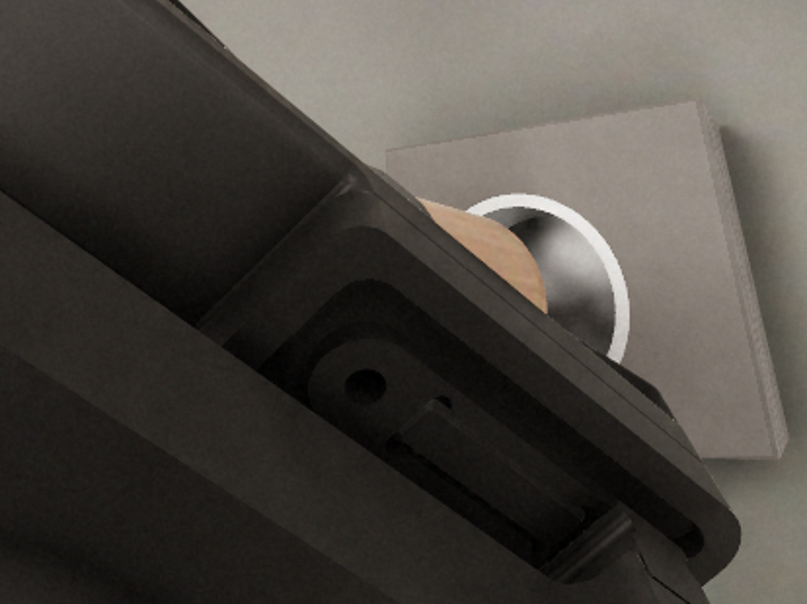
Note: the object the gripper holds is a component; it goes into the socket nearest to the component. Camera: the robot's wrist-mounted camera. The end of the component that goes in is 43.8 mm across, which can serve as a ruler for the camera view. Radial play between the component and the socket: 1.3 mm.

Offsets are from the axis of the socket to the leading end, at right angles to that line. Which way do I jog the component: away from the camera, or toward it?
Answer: toward

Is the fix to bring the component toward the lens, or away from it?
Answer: Toward the lens, 14.4 mm.

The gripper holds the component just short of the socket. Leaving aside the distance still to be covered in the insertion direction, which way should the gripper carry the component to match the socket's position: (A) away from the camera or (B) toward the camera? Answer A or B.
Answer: B
